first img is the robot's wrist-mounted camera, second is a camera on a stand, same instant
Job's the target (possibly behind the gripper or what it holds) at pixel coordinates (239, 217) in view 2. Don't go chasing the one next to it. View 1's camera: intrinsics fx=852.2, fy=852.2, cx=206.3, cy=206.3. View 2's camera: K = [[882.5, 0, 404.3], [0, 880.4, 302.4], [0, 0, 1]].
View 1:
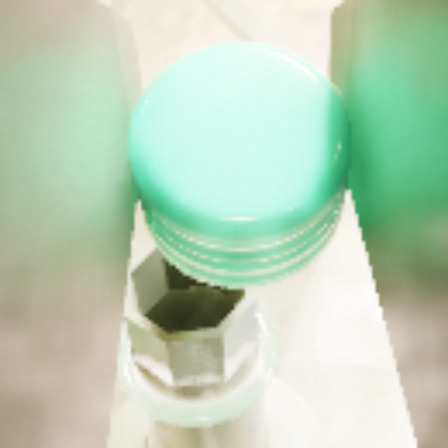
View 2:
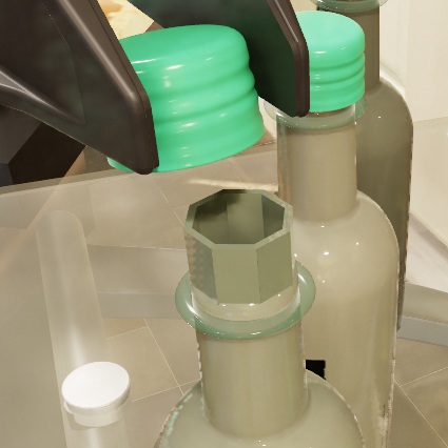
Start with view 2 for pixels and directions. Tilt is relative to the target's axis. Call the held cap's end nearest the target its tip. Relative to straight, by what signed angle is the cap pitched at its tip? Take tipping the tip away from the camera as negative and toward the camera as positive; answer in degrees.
+13°

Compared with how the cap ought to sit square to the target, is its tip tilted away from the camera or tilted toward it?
Toward it

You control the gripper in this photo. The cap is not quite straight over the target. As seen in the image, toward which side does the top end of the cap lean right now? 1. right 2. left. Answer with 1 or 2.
2

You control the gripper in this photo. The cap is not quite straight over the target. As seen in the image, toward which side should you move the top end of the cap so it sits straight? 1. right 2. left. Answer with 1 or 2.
1

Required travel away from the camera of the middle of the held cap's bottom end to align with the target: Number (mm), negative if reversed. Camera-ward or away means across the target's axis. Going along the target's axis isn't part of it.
4.4
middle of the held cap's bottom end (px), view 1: (242, 194)
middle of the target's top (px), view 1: (187, 283)
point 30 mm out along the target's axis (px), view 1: (167, 134)
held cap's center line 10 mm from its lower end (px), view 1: (240, 155)
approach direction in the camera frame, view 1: [0.06, 0.65, 0.76]
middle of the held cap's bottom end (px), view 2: (187, 144)
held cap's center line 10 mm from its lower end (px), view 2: (172, 84)
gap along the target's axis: 18.4 mm
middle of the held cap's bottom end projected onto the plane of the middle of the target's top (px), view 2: (199, 235)
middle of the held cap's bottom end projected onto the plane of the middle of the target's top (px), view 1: (246, 278)
